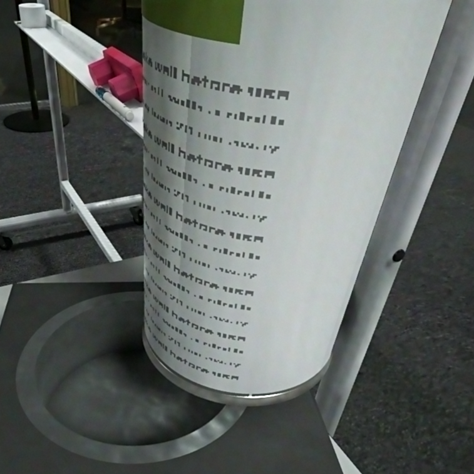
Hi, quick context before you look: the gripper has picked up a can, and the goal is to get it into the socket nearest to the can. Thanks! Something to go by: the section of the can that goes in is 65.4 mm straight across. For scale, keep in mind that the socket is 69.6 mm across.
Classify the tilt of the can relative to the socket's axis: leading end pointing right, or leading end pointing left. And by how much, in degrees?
0°
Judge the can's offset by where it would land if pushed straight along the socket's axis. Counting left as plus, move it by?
33.7 mm
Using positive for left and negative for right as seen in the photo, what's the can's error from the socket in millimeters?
-33.7 mm
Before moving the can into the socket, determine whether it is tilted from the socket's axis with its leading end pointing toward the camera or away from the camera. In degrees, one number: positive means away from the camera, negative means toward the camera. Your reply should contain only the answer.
1
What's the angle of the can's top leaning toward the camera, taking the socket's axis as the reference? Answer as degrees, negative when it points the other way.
1
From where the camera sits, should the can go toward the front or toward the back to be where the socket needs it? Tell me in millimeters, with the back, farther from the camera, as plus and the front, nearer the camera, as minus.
-8.7 mm
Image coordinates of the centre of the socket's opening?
(137, 361)
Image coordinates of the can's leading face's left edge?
(142, 325)
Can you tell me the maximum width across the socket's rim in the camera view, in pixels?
202
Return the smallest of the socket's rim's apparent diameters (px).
145
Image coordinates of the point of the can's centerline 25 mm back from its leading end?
(245, 273)
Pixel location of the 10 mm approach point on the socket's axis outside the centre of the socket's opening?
(136, 340)
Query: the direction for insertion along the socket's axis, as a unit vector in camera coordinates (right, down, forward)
[-0.03, 0.76, 0.65]
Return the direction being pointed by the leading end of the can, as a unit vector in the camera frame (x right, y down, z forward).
[-0.04, 0.75, 0.66]
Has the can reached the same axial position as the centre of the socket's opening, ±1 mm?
No
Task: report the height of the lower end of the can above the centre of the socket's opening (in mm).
9.1
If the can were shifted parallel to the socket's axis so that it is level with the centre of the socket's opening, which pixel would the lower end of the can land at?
(233, 351)
